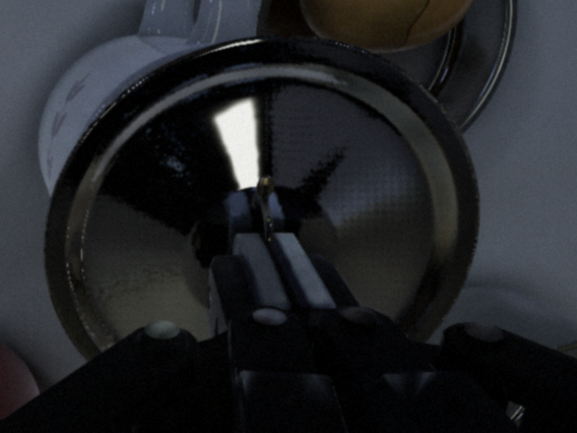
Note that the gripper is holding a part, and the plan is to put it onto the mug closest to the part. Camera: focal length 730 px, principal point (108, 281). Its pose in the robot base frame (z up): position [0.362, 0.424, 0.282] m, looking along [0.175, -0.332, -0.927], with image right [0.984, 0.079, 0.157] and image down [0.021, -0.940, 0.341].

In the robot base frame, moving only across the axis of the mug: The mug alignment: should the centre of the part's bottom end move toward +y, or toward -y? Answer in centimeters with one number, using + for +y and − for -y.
0.4
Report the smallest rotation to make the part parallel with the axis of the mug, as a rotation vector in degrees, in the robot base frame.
[-11, 9, 0]
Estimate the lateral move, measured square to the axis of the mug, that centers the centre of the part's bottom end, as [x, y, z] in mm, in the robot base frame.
[-2.2, 3.7, 0.0]
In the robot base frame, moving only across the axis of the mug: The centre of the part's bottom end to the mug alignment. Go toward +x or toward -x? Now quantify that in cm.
0.2 cm -x
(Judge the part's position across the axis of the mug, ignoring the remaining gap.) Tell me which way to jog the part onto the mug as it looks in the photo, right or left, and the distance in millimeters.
Left, 2 millimeters
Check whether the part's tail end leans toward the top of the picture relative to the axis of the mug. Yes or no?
No
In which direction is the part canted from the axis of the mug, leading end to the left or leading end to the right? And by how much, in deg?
9.4° right
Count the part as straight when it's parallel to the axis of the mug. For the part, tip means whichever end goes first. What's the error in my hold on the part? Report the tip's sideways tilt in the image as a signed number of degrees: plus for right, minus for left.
9.4°
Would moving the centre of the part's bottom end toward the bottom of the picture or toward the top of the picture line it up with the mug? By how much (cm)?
0.4 cm up
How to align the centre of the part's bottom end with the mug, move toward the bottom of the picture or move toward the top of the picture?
Up
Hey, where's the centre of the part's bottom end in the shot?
(256, 249)
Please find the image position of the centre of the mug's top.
(214, 204)
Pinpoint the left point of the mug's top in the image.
(62, 210)
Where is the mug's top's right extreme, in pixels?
(356, 198)
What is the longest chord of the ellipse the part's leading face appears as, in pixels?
368
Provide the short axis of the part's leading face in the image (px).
315
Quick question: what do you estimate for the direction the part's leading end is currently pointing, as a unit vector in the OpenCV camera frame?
[0.01, -0.50, 0.87]
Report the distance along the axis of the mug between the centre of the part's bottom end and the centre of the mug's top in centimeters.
2.9 cm
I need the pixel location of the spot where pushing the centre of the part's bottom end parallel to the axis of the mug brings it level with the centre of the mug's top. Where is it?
(220, 218)
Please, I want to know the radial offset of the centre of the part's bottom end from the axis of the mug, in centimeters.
0.4
